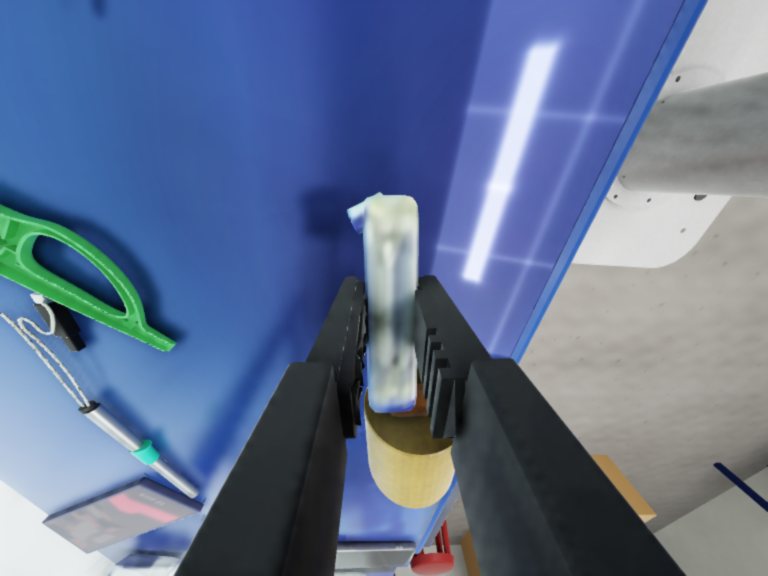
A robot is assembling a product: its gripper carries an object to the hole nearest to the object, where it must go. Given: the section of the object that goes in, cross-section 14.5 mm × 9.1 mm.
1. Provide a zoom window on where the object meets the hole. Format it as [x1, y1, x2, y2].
[290, 230, 530, 470]
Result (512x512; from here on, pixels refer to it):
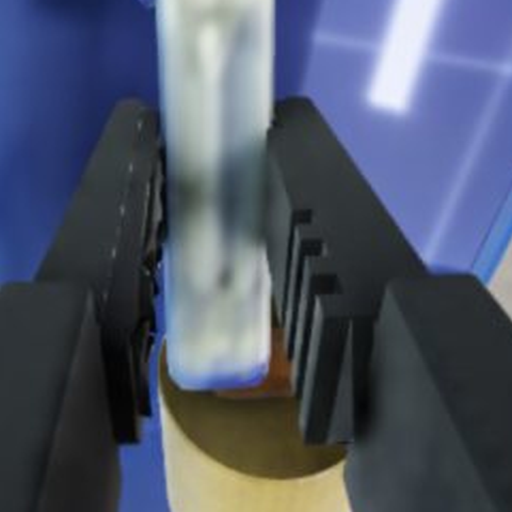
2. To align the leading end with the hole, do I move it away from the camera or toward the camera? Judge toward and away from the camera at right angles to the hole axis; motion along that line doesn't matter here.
away
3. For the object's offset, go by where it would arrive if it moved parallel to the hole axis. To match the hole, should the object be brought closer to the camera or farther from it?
Farther
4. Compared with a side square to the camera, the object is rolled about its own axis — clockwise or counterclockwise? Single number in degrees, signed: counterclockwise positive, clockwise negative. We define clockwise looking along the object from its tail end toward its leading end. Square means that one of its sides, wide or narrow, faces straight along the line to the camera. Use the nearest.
3.7
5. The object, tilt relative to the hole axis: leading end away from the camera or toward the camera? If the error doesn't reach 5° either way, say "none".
toward
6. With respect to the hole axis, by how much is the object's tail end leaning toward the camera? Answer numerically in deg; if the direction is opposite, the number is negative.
-17.8
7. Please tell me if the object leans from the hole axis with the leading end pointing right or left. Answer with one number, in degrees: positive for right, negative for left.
2.6
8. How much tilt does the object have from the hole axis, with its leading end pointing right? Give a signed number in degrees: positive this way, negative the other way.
2.6
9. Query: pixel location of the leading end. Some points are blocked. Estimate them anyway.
(217,374)
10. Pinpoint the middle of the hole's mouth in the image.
(265,360)
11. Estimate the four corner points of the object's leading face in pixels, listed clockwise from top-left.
(173,358), (257,354), (267,392), (173,397)
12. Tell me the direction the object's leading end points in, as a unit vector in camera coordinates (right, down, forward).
[0.02, 0.99, 0.16]
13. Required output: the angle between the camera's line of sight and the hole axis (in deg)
36.5
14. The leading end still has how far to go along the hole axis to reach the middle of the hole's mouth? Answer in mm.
1.1 mm
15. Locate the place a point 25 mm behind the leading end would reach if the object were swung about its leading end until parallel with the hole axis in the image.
(218,241)
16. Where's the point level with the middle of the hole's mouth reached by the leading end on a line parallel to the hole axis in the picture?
(217,379)
